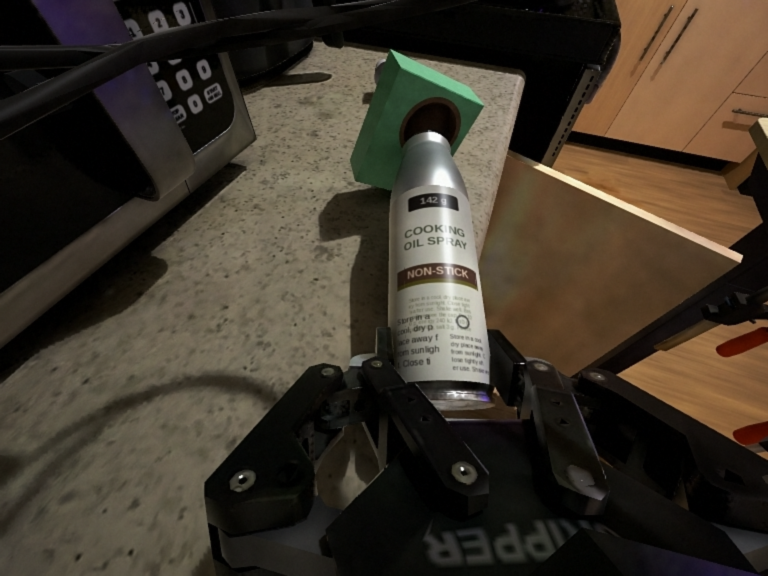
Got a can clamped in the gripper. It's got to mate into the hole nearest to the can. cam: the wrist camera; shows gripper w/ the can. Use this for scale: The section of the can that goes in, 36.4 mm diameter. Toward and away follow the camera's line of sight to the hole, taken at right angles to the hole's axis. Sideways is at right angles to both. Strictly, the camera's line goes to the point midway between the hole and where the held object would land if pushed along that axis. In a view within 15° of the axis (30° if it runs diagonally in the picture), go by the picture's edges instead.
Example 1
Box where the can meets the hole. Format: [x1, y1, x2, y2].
[320, 40, 590, 310]
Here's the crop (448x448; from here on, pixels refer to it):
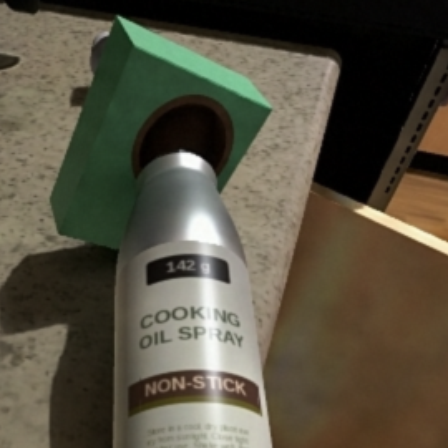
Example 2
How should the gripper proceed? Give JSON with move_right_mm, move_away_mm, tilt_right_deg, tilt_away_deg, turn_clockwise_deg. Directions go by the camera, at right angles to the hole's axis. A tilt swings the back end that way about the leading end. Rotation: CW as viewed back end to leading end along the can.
{"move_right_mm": 7.4, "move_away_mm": -3.7, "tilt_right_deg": 15, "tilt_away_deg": -1, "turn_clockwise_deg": 0}
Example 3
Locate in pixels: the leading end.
(174, 173)
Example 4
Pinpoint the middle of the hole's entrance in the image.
(182, 151)
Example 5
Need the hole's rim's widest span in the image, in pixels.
99 px
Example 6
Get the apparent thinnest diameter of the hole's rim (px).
78 px
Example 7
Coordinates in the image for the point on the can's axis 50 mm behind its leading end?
(179, 256)
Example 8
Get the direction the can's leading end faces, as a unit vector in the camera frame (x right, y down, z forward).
[0.02, -0.90, 0.44]
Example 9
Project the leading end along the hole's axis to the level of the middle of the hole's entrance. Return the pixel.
(171, 168)
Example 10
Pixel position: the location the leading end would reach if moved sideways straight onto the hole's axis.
(185, 156)
